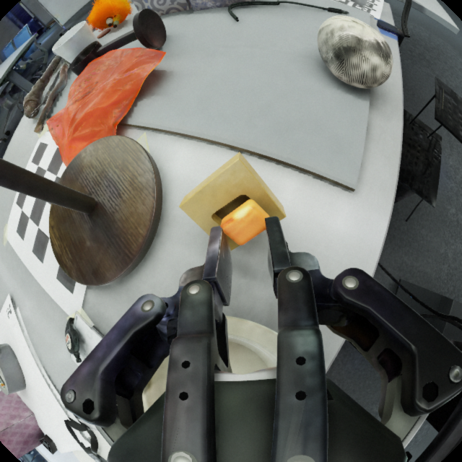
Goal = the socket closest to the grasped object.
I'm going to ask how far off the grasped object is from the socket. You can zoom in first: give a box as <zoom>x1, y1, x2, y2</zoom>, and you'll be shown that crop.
<zoom>190, 150, 310, 270</zoom>
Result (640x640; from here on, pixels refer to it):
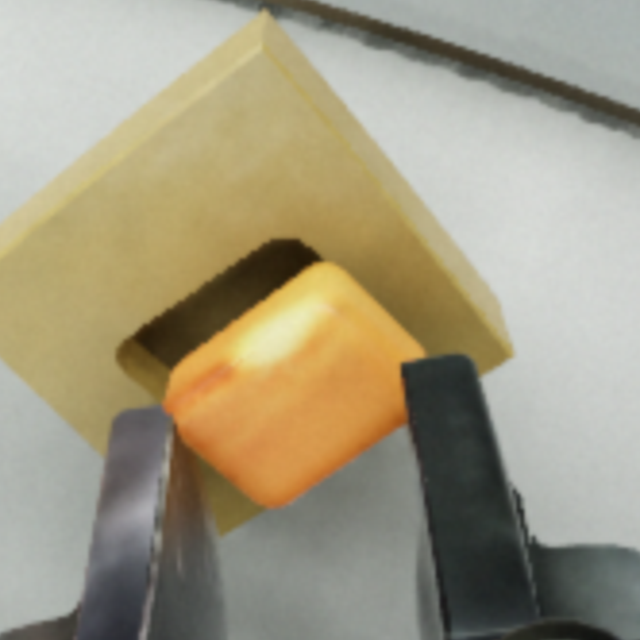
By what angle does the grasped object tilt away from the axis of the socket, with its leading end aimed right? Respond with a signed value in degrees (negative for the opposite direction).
-3
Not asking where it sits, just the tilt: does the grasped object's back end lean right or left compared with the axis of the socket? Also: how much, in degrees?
3 deg right
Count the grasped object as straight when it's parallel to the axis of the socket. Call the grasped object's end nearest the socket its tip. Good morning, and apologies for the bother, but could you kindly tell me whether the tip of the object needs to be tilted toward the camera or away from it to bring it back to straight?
Toward
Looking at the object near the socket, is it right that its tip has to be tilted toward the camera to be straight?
Yes
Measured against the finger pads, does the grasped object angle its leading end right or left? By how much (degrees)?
4 deg left
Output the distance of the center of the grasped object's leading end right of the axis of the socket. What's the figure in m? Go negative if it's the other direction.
0.0039
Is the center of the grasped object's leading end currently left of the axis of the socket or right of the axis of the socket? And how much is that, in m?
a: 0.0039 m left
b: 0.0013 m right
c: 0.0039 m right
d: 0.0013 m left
c
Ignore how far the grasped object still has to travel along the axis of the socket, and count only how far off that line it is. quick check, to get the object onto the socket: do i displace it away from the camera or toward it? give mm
away from the camera, 1.0 mm
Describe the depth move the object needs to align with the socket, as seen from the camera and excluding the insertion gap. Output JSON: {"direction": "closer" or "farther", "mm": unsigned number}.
{"direction": "farther", "mm": 1.0}
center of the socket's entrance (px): x=258, y=351
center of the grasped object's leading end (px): x=295, y=359
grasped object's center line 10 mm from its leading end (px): x=300, y=399
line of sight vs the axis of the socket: 31 deg
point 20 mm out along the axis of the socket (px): x=251, y=462
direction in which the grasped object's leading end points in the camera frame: [0.01, -0.43, 0.90]
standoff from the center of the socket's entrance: 0.0031 m
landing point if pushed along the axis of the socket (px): x=295, y=344
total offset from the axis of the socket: 0.0041 m
